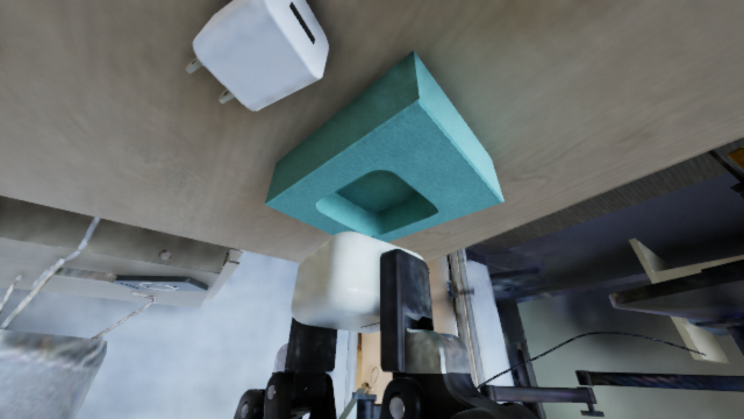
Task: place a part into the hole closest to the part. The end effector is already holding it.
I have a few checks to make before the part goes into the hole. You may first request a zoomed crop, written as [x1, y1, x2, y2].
[210, 100, 460, 350]
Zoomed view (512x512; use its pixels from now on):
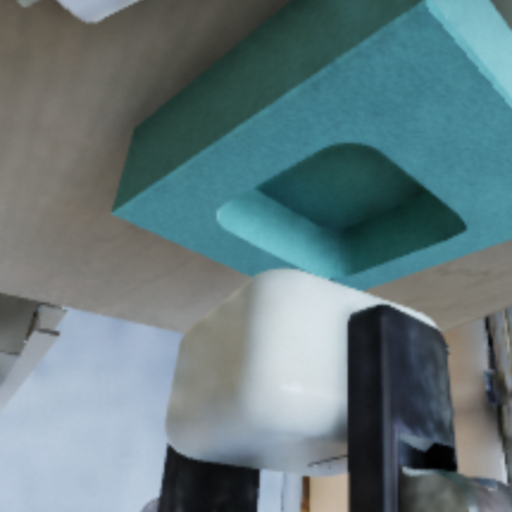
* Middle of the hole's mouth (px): [340, 223]
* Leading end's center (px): [308, 319]
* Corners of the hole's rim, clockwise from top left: [200, 217], [354, 130], [476, 229], [330, 283]
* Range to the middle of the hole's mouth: 13.6 cm
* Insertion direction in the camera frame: [0.02, -0.85, 0.53]
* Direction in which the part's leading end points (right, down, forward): [0.03, -0.83, 0.56]
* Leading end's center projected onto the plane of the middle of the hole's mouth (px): [312, 217]
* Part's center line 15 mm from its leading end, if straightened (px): [305, 387]
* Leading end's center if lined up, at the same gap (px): [339, 323]

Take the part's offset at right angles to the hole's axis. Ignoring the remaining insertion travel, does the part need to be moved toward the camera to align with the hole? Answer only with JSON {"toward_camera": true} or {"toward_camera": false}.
{"toward_camera": false}

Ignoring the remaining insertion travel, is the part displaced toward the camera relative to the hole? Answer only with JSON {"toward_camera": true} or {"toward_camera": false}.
{"toward_camera": true}

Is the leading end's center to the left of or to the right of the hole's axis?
Left

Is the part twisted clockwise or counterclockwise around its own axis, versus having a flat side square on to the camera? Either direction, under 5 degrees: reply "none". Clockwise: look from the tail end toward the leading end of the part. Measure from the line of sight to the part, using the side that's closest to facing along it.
Clockwise

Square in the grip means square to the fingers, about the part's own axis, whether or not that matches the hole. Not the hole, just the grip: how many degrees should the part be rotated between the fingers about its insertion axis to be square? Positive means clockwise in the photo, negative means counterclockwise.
14°

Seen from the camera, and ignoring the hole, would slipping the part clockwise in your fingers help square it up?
Yes

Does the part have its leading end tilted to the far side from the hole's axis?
Yes

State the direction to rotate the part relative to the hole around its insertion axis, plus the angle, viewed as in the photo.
clockwise, 14°
